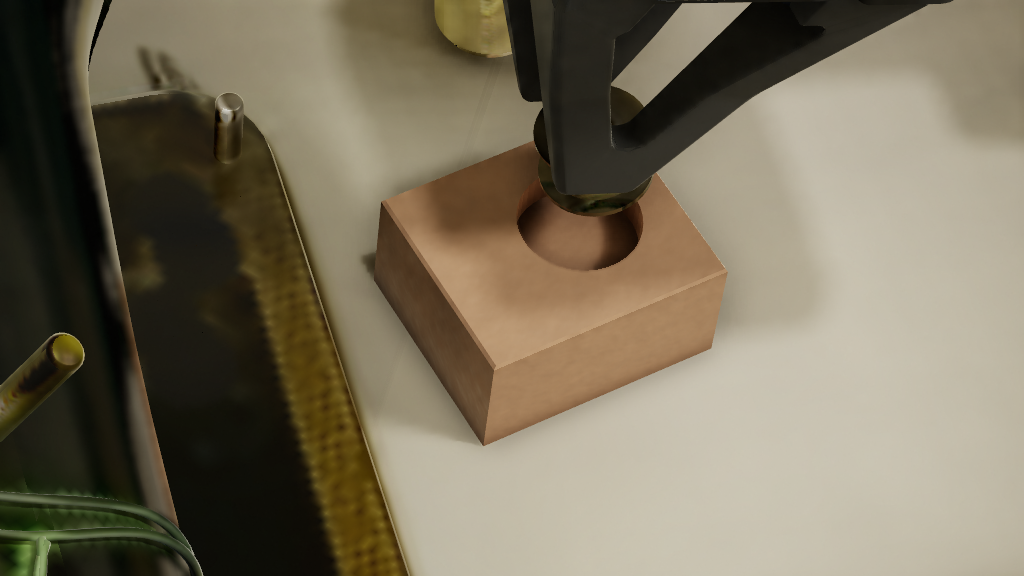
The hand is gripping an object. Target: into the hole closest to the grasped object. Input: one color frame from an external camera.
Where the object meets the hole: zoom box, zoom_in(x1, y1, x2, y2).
zoom_in(490, 50, 750, 310)
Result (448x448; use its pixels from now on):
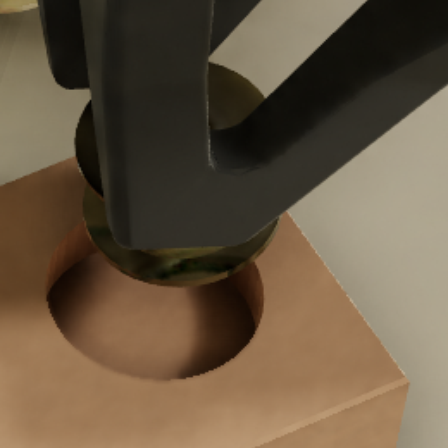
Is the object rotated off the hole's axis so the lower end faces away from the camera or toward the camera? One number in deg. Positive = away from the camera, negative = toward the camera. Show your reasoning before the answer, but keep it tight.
If it were straight, the object would be seen about 38° from end-on
It's seen about 37° from end-on
Its upper end leans 38 - 37 = 1° toward the camera, so its lower end points away from the camera
Answer: 1
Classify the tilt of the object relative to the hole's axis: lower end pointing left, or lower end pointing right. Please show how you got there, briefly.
Lower end at x=183, y=206
10 mm back along its center line: x=176, y=146
If it were straight, that would be at x=193, y=146
The difference has a component of 16.4 px left
At about 9.93 px/mm, that's 16.4 / 9.93 = 1.7 mm
Its upper end leans asin(1.7 / 10) = 10° that way, so its lower end points right
Answer: right
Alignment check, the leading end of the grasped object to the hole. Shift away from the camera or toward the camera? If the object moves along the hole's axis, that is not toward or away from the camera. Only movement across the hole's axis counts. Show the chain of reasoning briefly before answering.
Lower end at x=183, y=206, hole at x=154, y=291
Gap along the axis ≈ 9.2 mm
Pushed straight in, it lands at x=174, y=261
Its miss has a component of 32.7 px away from the camera
Scale that way ≈ 7.73 px/mm
Offset = 32.7 / 7.73 = 4.2 mm
Answer: toward
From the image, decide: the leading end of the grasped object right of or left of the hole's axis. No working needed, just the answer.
right
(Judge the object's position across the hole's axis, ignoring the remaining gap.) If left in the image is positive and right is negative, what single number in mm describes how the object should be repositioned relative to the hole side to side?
+1.5 mm
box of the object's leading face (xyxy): [84, 128, 282, 286]
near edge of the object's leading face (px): x=170, y=287
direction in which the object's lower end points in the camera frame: [0.08, 0.58, 0.81]
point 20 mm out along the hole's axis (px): x=174, y=171
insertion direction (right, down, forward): [-0.08, 0.58, 0.81]
